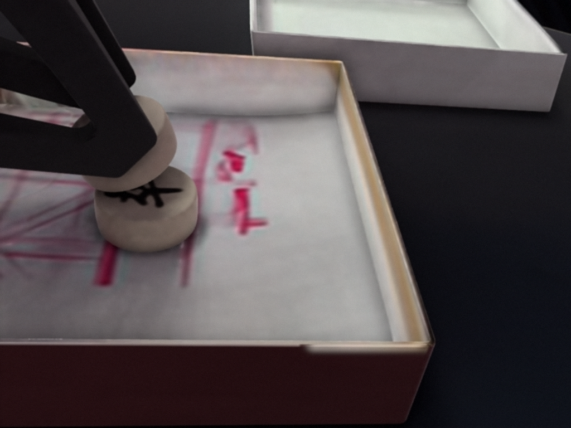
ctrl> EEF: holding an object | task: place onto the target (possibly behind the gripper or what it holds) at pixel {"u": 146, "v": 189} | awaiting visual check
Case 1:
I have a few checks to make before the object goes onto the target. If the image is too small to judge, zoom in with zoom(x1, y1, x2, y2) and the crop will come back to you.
zoom(50, 90, 250, 290)
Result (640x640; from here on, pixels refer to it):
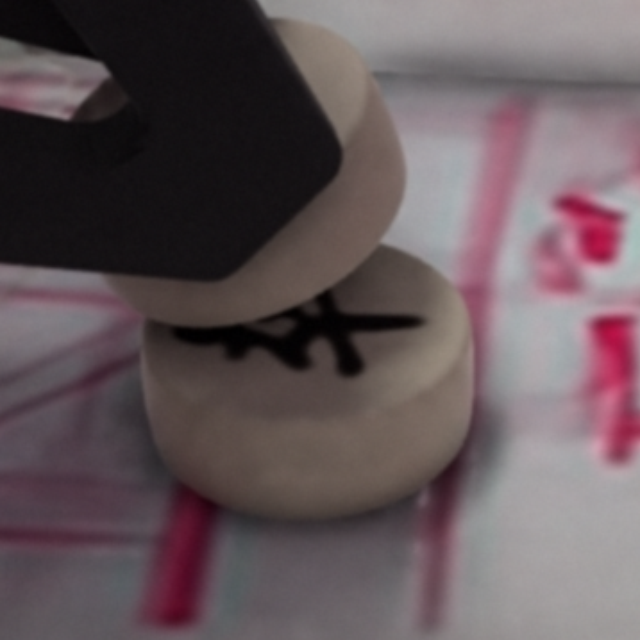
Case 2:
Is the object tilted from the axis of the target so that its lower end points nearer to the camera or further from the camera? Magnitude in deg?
6° further
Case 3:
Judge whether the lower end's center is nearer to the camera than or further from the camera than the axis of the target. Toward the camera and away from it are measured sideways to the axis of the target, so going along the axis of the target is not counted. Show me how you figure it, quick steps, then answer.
Lower end at (256, 214), target at (308, 320)
Gap along the axis ≈ 4.9 mm
Pushed straight on, it lands at (260, 263)
Its miss has a component of 59.4 px further from the camera
Scale that way ≈ 7.08 px/mm
Offset = 59.4 / 7.08 = 8.4 mm
So: Further
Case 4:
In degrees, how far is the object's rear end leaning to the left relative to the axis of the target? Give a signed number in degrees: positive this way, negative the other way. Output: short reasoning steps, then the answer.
Lower end at (256, 214)
10 mm back along its center line: (209, 123)
If it were straight, that would be at (248, 109)
The difference has a component of 39.4 px to the left
At about 13.07 px/mm, that's 39.4 / 13.07 = 3.0 mm
Its rear end leans asin(3.0 / 10) = 17° that way, so its lower end points to the right
So: 17
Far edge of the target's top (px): (300, 228)
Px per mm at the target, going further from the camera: 7.3
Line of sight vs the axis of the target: 53°
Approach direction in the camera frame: [-0.09, 0.78, 0.62]
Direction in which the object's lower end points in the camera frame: [0.18, 0.65, 0.74]
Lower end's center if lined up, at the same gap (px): (305, 270)
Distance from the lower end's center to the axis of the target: 9.1 mm
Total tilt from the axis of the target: 19°
